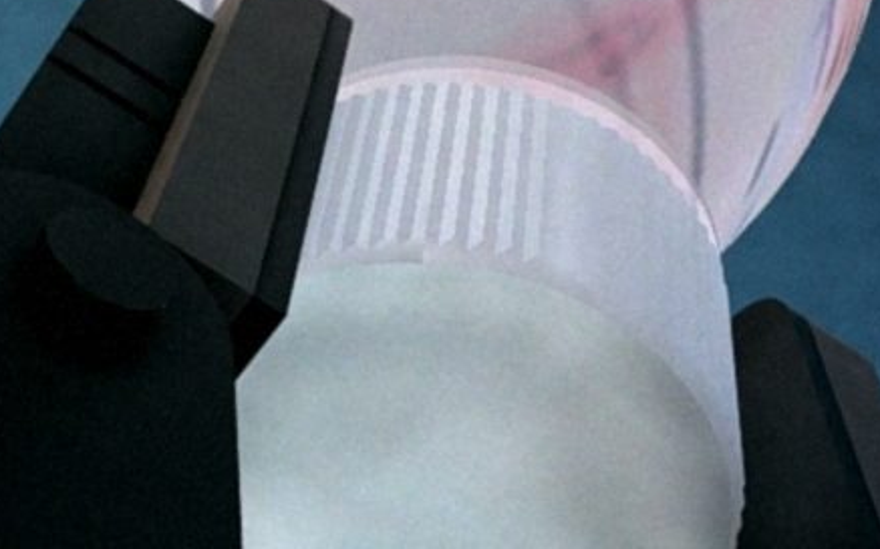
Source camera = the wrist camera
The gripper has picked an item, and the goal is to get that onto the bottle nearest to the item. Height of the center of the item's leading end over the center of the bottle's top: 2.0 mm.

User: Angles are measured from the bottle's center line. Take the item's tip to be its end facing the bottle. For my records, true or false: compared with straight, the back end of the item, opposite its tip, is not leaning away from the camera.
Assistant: True
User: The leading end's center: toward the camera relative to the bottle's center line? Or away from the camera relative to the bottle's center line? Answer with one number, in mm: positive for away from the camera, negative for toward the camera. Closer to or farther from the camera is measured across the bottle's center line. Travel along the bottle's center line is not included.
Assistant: 0.1
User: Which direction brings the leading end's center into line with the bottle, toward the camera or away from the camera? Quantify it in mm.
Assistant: Toward, 0.1 mm
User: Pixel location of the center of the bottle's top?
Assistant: (461, 290)
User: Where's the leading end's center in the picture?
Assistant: (455, 311)
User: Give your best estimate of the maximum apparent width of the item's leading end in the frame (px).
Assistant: 533 px
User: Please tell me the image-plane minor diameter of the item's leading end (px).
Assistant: 431 px
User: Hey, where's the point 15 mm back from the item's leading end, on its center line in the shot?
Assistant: (435, 474)
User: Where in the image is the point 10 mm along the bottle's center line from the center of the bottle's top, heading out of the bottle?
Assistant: (447, 397)
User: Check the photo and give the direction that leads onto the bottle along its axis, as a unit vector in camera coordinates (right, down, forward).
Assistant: [0.16, -0.50, 0.85]
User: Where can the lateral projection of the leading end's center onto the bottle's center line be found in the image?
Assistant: (458, 310)
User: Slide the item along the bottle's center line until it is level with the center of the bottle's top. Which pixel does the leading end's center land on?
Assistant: (458, 291)
